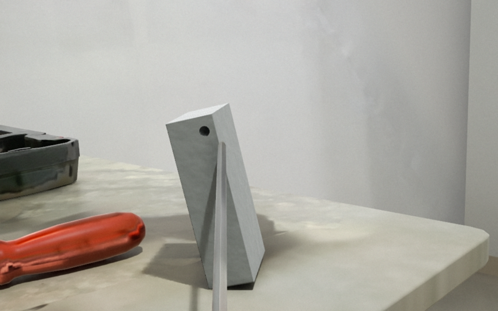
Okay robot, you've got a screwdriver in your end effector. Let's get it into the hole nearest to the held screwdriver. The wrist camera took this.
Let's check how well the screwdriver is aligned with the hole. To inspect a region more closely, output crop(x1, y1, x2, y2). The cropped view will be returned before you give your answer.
crop(180, 100, 280, 200)
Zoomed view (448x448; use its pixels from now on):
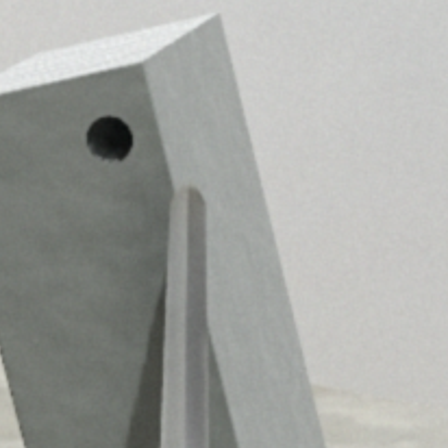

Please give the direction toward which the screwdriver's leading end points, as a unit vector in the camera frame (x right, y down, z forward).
[-0.04, -0.33, 0.94]

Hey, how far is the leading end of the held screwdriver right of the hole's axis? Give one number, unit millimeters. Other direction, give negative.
9.3

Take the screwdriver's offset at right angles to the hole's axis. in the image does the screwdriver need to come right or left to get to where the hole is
left

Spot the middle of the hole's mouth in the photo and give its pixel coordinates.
(109, 139)

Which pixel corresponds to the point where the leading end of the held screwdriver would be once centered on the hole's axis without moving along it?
(106, 142)

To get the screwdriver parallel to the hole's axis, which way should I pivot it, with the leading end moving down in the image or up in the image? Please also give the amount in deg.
8° down

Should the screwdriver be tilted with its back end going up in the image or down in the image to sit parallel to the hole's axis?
Up

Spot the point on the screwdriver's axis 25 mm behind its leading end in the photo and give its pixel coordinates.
(186, 264)

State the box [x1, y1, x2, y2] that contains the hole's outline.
[86, 116, 132, 163]

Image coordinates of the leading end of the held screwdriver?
(188, 188)

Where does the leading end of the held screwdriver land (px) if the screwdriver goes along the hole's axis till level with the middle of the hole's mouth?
(191, 185)

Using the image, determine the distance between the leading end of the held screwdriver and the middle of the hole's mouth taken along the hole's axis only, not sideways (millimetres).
1.6

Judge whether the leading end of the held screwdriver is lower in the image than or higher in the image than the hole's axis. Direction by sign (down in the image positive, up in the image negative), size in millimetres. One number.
5.1

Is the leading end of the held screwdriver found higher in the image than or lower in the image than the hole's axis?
Lower

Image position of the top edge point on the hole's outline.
(109, 115)

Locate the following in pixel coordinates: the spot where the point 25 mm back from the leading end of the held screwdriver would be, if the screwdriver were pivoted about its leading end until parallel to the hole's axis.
(141, 231)
